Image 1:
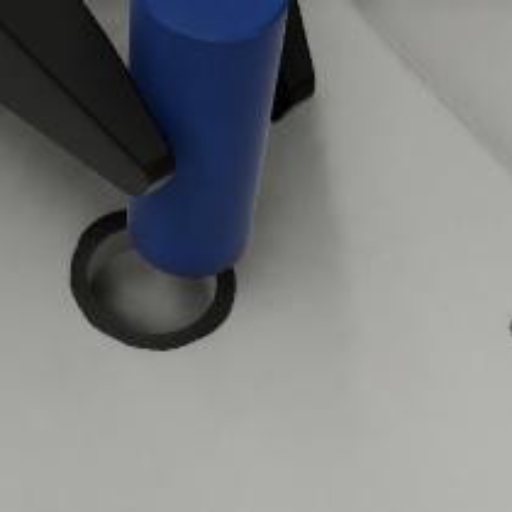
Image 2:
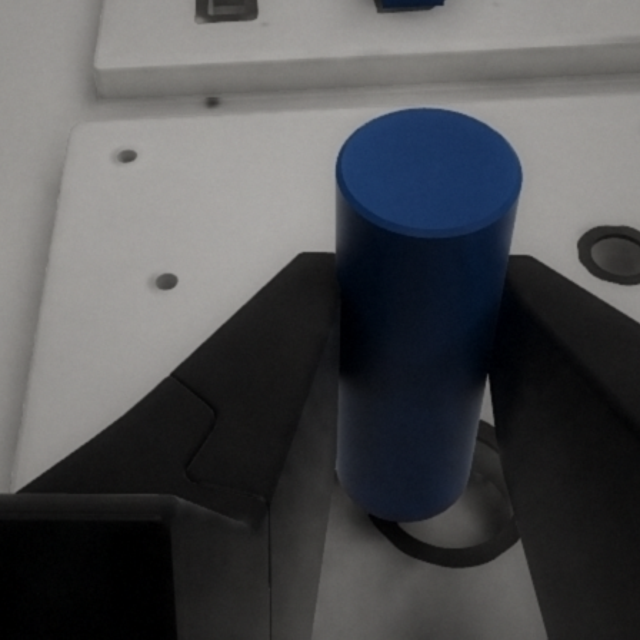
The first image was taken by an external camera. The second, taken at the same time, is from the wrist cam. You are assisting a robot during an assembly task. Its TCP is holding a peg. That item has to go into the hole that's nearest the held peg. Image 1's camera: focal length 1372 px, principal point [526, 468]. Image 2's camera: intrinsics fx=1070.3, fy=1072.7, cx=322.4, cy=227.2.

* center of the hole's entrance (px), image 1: [152, 277]
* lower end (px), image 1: [189, 227]
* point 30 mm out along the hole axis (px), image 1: [167, 158]
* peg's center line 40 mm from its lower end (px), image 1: [207, 33]
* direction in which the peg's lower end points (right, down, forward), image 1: [-0.27, 0.37, 0.89]
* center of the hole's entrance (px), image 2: [449, 485]
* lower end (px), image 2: [402, 462]
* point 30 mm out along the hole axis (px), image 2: [467, 331]
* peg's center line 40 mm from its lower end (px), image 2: [421, 239]
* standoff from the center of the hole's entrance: 6.7 mm
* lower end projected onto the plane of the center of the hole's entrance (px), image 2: [400, 492]
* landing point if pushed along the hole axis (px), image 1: [185, 250]
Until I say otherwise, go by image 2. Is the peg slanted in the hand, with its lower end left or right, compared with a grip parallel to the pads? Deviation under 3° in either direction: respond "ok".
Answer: ok
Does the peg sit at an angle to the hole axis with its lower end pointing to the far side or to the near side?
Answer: far side
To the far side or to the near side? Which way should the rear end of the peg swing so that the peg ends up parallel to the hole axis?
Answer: far side
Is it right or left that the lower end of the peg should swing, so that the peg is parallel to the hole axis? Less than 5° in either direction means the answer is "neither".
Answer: neither
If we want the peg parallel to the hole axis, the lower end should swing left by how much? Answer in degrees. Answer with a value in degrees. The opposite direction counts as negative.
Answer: -1
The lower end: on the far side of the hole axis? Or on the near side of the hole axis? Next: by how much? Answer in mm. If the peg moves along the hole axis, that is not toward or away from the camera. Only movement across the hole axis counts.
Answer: near side, 1.8 mm
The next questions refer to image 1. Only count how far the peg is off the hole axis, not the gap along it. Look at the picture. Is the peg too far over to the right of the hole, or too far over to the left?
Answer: right
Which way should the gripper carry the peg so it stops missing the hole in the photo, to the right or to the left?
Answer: It should carry it to the left.
